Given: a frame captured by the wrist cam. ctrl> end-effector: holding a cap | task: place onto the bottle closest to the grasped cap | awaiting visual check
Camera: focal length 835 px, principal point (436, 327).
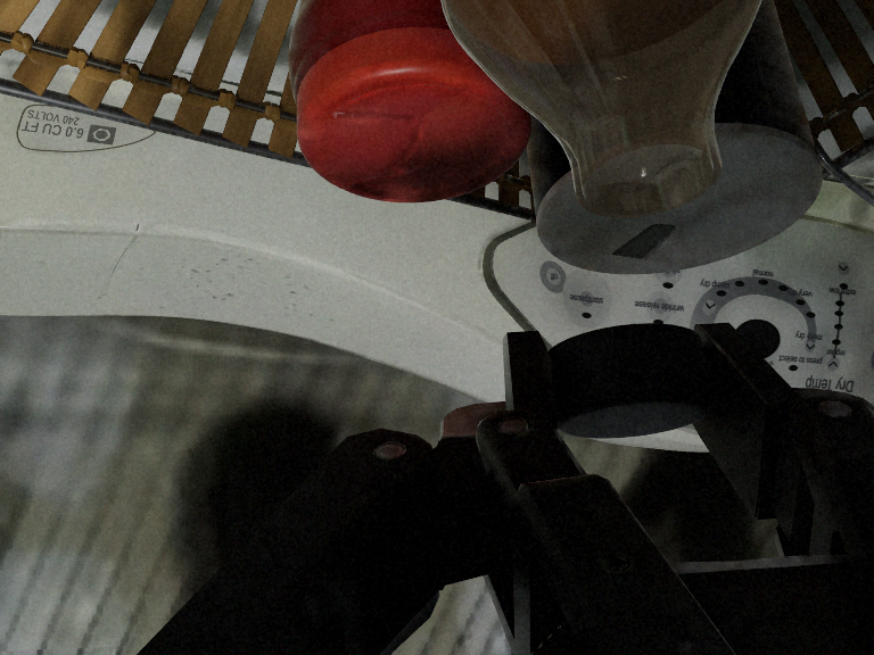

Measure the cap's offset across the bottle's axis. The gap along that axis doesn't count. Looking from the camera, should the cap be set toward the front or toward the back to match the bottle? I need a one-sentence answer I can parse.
It should be set toward the front.
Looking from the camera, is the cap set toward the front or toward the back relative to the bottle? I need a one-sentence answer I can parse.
It is set toward the back.
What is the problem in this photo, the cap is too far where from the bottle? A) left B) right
A
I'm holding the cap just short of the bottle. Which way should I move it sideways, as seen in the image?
Right.
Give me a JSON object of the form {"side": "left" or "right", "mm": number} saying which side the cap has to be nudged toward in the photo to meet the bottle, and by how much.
{"side": "right", "mm": 9.5}
